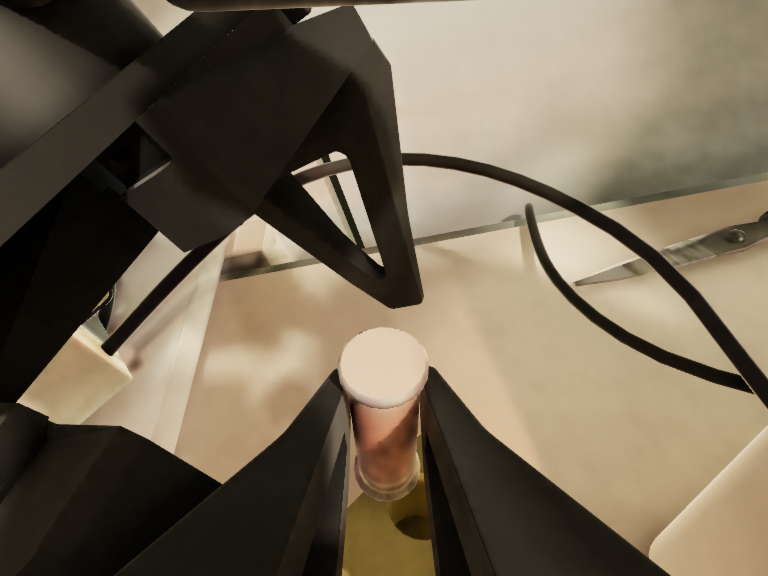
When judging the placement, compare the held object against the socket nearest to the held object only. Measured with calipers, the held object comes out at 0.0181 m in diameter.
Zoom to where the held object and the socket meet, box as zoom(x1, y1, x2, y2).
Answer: zoom(200, 216, 560, 576)
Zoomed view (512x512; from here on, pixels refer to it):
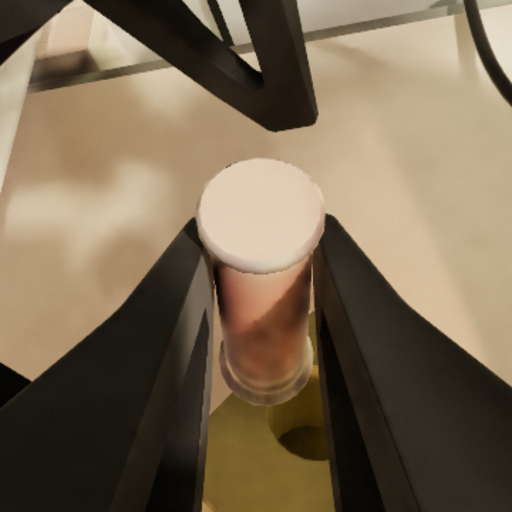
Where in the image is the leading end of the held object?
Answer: (266, 359)
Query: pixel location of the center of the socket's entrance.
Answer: (316, 410)
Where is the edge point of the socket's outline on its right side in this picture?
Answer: (366, 413)
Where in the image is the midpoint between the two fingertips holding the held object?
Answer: (262, 243)
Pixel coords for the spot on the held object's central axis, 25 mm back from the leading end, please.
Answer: (263, 299)
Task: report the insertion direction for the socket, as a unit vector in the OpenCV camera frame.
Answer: [0.00, 0.78, 0.62]
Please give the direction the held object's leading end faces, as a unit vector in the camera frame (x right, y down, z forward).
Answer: [0.02, 0.67, 0.74]
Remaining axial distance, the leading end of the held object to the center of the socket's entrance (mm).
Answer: 15.5 mm
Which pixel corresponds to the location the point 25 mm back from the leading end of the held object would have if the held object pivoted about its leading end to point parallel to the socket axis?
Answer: (266, 278)
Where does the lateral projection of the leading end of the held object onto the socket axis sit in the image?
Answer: (319, 369)
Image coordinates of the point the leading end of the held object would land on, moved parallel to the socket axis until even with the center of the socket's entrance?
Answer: (266, 400)
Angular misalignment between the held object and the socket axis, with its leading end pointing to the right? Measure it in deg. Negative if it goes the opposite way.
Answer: 0.3
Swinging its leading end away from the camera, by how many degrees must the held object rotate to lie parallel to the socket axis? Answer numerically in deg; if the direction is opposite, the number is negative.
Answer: -9.2
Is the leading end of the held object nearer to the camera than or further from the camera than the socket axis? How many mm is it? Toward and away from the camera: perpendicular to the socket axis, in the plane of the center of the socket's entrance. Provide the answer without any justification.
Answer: 1.4 mm further
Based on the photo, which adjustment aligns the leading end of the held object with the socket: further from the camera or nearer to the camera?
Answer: nearer
